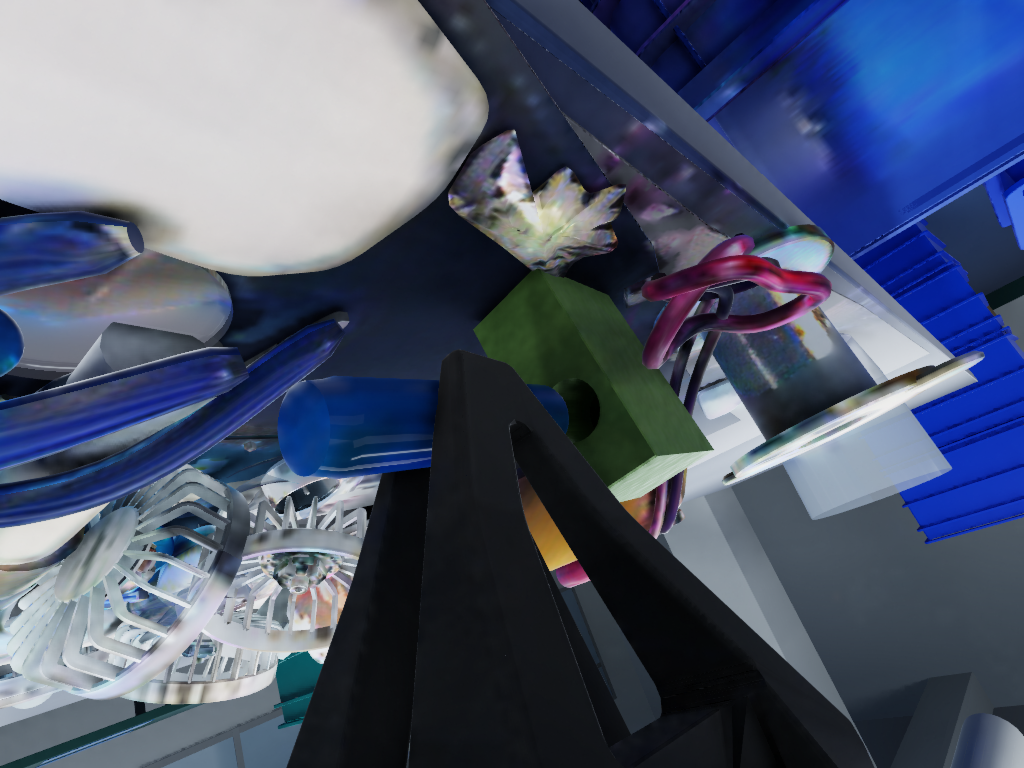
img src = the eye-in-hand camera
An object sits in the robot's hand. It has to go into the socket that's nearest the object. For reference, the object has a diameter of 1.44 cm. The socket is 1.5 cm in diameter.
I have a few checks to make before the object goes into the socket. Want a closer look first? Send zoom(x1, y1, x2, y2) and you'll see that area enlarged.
zoom(220, 160, 620, 560)
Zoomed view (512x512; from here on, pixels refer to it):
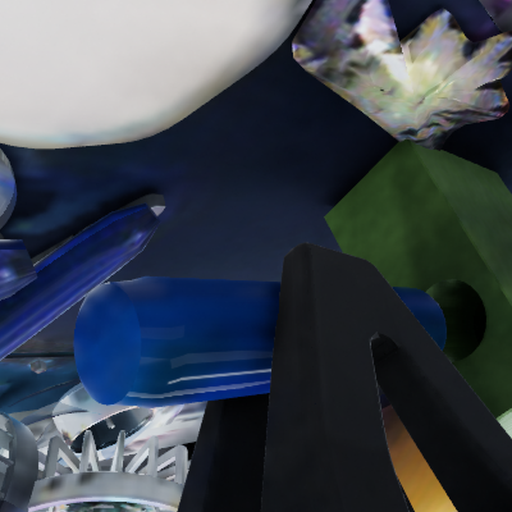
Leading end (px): (414, 330)
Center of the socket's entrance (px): (449, 320)
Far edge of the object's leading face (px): (381, 328)
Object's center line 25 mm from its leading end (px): (312, 335)
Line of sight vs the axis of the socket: 31°
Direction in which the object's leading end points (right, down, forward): [0.62, 0.02, 0.79]
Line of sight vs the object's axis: 35°
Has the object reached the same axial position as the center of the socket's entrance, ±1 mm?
No
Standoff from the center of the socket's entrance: 13 mm
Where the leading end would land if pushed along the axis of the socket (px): (453, 331)
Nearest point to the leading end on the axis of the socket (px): (411, 318)
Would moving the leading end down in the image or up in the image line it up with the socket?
Up
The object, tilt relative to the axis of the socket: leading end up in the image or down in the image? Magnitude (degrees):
2° up
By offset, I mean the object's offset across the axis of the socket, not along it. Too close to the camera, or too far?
Too close.
